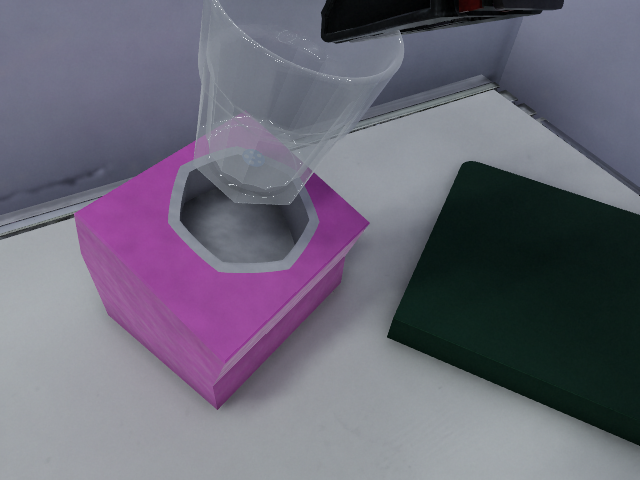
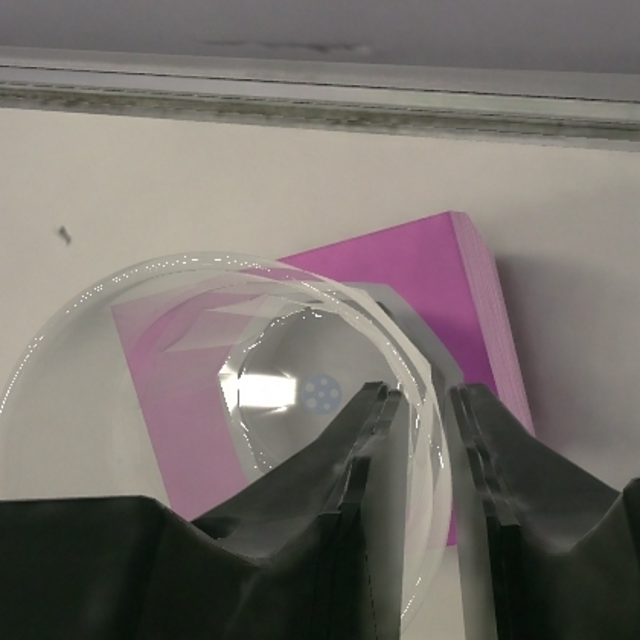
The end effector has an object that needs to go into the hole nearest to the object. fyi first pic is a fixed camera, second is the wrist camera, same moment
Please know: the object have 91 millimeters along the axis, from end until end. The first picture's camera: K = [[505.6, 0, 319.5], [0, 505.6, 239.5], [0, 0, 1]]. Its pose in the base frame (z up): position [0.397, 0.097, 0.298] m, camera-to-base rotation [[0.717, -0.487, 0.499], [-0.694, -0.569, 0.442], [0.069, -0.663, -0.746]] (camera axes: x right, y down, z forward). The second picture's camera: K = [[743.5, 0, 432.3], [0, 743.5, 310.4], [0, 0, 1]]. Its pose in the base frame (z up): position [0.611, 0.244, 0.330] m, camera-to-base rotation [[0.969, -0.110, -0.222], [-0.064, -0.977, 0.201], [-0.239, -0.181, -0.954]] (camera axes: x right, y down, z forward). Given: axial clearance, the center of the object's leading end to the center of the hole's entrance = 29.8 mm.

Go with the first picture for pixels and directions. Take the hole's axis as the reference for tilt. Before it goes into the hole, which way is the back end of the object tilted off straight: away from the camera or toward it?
The back end is tilted 6° away from the camera.
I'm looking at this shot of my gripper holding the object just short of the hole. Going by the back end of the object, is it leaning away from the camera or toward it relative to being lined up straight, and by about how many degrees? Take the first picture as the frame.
Away from the camera, 6°
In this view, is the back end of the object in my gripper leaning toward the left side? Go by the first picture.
No
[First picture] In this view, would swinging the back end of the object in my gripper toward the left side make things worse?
No
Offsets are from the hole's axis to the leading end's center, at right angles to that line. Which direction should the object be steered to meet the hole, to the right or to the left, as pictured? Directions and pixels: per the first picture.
It should be steered to the right.
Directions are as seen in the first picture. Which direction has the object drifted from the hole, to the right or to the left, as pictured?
It has drifted to the left.
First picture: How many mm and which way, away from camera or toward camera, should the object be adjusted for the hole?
10.5 mm toward the camera.
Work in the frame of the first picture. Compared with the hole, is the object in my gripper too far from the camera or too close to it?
It's too far from the camera.
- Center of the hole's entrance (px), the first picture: (245, 207)
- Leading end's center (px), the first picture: (252, 159)
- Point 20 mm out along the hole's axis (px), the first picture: (252, 187)
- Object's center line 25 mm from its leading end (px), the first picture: (265, 126)
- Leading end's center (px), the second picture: (322, 393)
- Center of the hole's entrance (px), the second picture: (338, 403)
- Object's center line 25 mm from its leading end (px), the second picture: (302, 411)
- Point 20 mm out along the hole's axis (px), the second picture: (319, 419)
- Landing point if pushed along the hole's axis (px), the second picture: (350, 373)
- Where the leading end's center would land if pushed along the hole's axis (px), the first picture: (242, 190)
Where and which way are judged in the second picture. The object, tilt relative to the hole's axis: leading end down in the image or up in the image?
Down
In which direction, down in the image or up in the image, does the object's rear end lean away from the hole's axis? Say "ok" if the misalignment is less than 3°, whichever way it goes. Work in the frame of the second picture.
ok
